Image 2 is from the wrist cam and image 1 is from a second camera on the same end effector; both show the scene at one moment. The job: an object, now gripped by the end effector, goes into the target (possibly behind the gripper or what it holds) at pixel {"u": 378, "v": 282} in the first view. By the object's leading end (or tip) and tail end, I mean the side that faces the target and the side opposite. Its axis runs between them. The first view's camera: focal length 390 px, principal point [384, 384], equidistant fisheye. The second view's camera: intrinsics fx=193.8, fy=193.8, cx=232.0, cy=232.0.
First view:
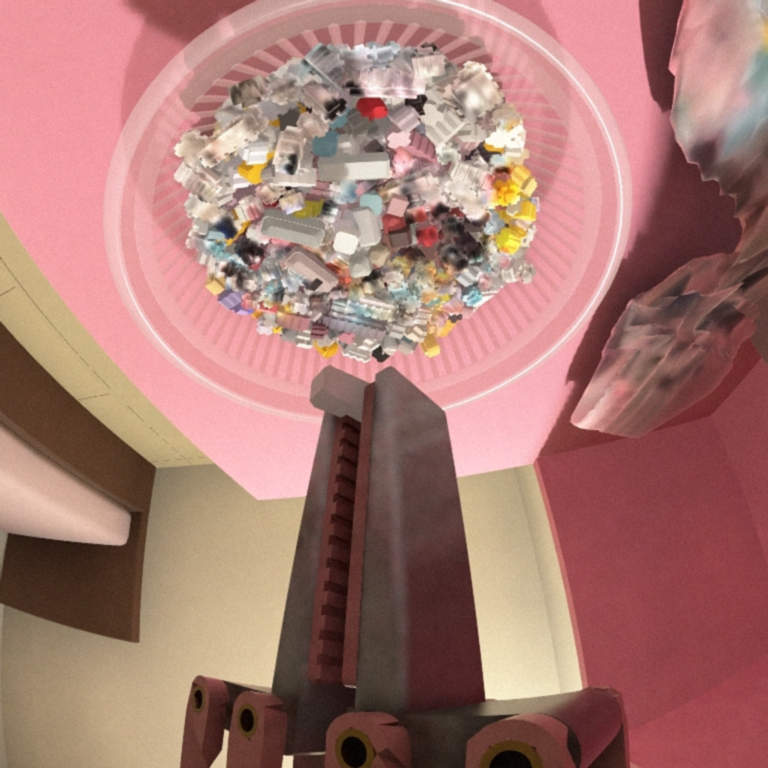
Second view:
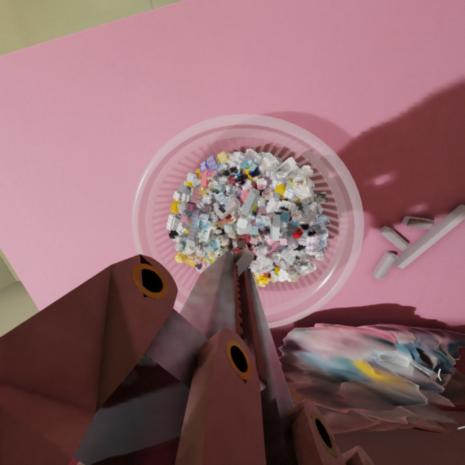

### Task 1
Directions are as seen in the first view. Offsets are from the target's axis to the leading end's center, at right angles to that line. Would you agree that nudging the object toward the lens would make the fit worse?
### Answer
Yes
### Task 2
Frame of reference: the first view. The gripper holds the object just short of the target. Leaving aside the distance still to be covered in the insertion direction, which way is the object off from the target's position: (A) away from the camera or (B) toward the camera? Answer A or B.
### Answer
B
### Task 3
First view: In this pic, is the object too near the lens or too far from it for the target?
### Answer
Too near
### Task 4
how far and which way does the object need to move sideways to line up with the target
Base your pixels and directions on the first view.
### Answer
7.8 mm right
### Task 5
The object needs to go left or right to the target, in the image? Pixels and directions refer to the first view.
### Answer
Right
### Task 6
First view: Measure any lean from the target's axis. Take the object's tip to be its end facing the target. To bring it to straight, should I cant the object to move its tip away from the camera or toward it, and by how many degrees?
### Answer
Tip toward the camera, 3°
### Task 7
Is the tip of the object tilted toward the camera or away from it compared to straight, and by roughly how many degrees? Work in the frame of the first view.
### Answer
Away from the camera, 3°
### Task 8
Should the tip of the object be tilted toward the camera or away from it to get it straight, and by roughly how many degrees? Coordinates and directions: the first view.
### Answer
Toward the camera, 3°
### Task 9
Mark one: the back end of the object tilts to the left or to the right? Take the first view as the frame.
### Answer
left
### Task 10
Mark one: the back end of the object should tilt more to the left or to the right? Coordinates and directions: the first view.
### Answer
right
